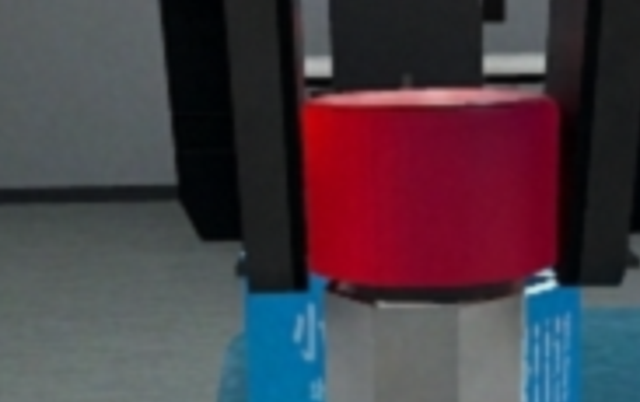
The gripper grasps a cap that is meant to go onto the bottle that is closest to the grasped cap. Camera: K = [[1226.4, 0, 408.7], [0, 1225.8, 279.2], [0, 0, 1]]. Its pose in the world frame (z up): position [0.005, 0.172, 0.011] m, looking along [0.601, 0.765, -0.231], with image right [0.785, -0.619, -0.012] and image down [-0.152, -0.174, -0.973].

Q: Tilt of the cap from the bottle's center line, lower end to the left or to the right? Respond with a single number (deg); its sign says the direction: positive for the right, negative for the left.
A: 1
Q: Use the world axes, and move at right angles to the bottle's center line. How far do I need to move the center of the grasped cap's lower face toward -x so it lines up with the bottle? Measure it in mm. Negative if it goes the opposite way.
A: 2
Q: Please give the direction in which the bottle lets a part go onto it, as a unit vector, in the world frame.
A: [0.00, 0.00, -1.00]
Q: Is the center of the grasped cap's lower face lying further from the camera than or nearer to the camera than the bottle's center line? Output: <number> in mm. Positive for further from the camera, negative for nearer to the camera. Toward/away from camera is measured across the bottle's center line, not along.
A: 2
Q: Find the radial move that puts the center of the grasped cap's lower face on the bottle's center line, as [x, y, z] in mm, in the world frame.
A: [-2.0, -1.5, 0.0]
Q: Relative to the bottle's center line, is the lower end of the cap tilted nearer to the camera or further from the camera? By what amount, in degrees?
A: Nearer, 1°
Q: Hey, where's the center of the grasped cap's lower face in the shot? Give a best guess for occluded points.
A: x=430, y=259
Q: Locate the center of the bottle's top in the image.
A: x=426, y=282
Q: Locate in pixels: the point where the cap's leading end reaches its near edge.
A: x=431, y=286
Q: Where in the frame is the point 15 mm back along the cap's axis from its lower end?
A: x=428, y=132
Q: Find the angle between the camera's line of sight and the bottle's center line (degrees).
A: 77°
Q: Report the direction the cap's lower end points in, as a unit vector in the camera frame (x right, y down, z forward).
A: [0.02, 0.98, 0.21]
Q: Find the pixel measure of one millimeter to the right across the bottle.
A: 8.6
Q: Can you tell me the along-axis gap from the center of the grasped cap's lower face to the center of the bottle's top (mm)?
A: 2 mm
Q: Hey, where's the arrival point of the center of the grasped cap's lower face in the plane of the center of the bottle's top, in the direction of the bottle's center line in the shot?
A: x=431, y=277
